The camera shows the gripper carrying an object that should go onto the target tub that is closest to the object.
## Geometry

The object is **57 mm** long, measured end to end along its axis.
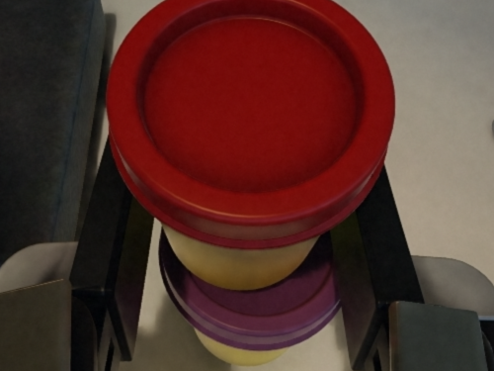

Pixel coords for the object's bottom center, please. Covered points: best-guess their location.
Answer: (240, 212)
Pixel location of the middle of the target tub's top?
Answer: (258, 233)
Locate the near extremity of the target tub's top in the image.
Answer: (246, 335)
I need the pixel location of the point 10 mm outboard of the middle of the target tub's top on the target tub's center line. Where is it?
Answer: (261, 214)
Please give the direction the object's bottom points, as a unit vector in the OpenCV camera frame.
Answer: [0.00, 0.49, 0.87]
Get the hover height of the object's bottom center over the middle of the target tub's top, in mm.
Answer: 4.0 mm
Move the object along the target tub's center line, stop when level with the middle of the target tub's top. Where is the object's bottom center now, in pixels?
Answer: (240, 220)
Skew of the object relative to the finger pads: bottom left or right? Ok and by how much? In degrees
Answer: left, 0.9°
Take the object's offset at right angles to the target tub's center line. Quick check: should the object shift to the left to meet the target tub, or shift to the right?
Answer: It should shift to the right.
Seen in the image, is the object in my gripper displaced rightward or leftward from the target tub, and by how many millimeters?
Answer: Leftward, 4.8 mm
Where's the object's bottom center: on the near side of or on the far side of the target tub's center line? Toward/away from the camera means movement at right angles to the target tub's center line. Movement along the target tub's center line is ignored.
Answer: far side
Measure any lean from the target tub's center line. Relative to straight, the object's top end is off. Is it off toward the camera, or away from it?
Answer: toward
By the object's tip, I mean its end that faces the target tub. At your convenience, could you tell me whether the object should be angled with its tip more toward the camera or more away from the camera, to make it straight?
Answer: Toward
